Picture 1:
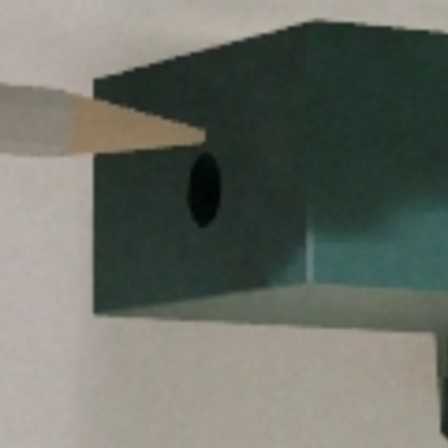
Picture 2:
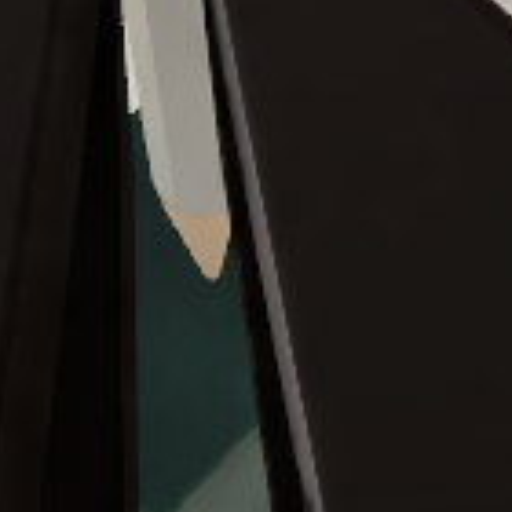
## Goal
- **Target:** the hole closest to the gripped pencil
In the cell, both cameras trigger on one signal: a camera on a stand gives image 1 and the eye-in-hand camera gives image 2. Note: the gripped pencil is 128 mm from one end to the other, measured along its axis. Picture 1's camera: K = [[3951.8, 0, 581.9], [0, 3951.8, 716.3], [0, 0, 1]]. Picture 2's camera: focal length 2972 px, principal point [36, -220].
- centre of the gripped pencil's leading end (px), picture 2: [211, 271]
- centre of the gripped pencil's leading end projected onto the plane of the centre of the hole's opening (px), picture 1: [227, 138]
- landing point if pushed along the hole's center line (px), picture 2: [214, 287]
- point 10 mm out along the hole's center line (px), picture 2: [201, 143]
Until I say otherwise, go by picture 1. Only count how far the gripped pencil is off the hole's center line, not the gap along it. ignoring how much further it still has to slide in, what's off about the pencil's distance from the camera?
it's too close
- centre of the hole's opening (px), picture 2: [212, 208]
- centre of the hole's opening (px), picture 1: [204, 189]
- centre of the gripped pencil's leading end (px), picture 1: [202, 136]
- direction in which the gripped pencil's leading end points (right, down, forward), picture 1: [0.85, 0.00, 0.52]
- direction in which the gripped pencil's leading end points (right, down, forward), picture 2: [0.11, 0.57, 0.81]
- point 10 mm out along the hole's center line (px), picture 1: [105, 182]
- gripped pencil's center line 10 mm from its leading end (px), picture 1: [101, 127]
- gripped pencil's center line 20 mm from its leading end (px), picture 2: [192, 136]
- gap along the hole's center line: 2.5 mm
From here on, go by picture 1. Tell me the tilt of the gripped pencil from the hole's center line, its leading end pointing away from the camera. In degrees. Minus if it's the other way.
-1
